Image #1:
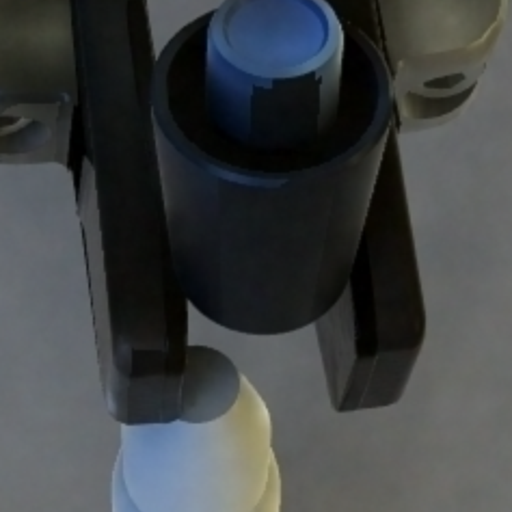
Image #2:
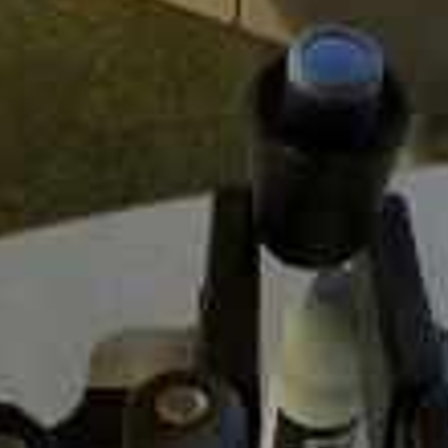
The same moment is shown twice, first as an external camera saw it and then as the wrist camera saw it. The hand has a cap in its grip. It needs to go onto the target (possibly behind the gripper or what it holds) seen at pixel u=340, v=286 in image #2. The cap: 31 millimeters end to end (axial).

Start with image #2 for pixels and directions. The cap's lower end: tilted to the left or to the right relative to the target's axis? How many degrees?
0°

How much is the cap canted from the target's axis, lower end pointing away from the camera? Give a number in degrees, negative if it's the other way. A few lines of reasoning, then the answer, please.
If it were straight, the cap would be seen about 42° from end-on
It's seen about 37° from end-on
Its rear end leans 42 - 37 = 5° nearer to the camera, so its lower end points further from the camera
=> 5

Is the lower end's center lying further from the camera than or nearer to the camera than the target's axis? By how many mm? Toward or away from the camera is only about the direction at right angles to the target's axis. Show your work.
Image #2: lower end at [312, 224], target at [340, 286]
Image #1: lower end at [261, 263], target at [196, 383]
Let g be the gap along the axis, d the offset away from image #2's camera, and s the offset to the right in image #2
s ≈ -5.4 mm
In image #2 it looks 7.3 mm out along the axis: 0.63 g + 0.78 d + 0.03 s = 7.3
In image #1 it looks 10.3 mm out along the axis: 0.45 g - 0.89 d + 0.05 s = 10.3
Solving: g = 16.3 mm, d = -3.6 mm
=> Nearer, 3.6 mm
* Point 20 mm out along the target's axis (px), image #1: [196, 277]
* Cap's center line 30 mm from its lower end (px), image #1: [275, 33]
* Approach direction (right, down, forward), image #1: [-0.01, 0.52, 0.85]
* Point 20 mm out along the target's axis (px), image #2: [359, 194]
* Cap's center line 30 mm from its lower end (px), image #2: [336, 58]
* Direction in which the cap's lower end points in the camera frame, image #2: [-0.12, 0.66, 0.74]
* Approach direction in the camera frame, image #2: [-0.13, 0.73, 0.67]
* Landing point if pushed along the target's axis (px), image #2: [300, 299]
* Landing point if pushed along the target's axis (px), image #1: [256, 351]
